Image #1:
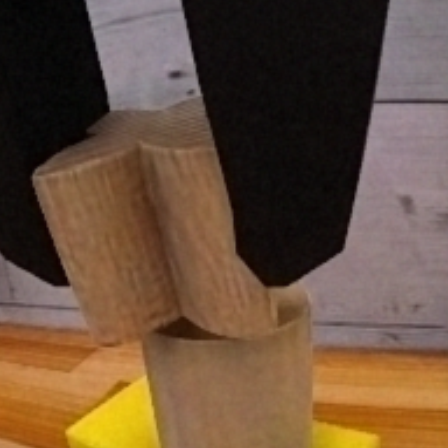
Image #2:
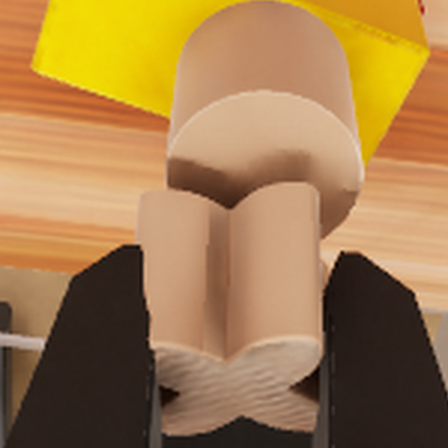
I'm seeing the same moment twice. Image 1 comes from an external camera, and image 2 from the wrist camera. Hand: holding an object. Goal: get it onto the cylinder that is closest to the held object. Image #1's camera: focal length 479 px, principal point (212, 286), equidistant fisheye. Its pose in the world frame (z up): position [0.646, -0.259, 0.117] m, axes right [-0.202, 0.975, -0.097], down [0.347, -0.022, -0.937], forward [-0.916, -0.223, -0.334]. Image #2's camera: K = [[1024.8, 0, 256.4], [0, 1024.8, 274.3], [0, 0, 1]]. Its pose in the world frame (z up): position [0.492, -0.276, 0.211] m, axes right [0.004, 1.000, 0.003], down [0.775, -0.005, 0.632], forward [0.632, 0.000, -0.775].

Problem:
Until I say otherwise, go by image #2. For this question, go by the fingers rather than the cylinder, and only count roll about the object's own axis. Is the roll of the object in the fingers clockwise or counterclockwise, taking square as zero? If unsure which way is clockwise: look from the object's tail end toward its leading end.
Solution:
Counterclockwise

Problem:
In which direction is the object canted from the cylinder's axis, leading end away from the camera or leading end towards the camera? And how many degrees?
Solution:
16 degrees towards

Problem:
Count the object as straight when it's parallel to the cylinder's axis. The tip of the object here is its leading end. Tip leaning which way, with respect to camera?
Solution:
Toward the camera.

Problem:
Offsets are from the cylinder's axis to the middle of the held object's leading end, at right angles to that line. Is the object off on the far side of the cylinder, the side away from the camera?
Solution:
Yes

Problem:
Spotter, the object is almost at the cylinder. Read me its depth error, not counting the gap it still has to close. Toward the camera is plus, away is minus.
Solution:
-7.0 mm

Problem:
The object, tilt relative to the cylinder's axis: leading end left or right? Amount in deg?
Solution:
1 degree right
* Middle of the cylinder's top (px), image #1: (223, 301)
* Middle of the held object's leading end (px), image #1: (188, 285)
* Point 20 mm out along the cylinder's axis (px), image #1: (211, 178)
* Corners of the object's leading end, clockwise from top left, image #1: (123, 251), (268, 232), (279, 335), (88, 353)
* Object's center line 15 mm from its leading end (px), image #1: (166, 193)
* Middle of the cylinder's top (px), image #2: (264, 180)
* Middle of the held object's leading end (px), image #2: (239, 241)
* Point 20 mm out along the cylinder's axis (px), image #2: (265, 267)
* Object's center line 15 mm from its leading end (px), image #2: (237, 329)
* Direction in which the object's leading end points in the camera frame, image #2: [0.01, -0.82, 0.57]
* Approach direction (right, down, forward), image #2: [0.00, -0.63, 0.77]
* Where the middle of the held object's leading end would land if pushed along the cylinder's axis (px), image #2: (240, 219)
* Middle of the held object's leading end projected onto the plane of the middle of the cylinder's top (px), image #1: (192, 319)
